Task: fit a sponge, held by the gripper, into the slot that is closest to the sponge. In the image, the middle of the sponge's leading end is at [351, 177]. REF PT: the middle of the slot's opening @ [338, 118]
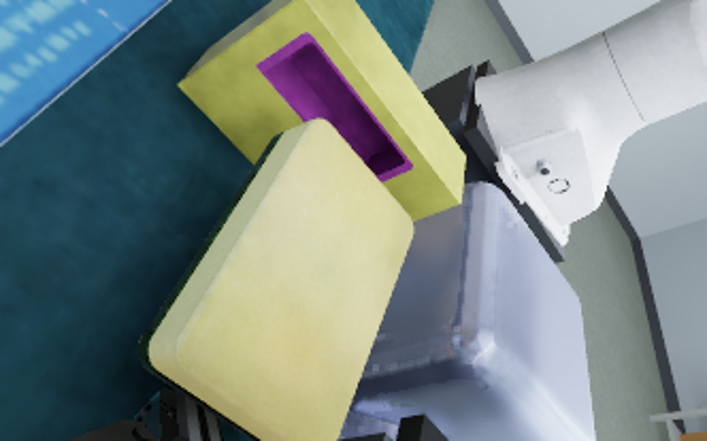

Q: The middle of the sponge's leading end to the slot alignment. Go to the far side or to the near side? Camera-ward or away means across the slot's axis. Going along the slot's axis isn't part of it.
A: near side

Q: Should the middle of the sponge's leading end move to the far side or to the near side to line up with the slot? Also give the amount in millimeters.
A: near side, 6.0 mm

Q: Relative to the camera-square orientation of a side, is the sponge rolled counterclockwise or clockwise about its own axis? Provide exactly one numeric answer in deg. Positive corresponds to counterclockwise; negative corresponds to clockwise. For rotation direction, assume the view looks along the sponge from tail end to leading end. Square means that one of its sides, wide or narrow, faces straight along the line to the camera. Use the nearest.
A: -33

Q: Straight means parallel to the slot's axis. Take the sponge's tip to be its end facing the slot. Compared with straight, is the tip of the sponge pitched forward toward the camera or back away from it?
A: The tip is pitched forward toward the camera.

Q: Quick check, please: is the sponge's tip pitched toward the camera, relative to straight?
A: Yes

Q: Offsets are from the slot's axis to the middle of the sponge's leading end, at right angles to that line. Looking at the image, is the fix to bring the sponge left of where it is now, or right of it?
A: The fix is to bring it left.

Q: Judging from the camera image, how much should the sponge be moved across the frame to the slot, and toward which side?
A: 15.0 mm toward the left

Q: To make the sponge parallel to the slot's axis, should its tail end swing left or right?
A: right

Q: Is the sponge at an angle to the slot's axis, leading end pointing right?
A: yes
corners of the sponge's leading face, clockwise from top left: [283, 132], [326, 115], [415, 219], [371, 228]
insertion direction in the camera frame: [0.20, -0.65, 0.73]
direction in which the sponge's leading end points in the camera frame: [0.35, -0.73, 0.59]
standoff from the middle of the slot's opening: 29.4 mm
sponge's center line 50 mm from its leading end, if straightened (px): [323, 259]
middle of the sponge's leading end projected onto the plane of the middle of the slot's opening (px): [363, 139]
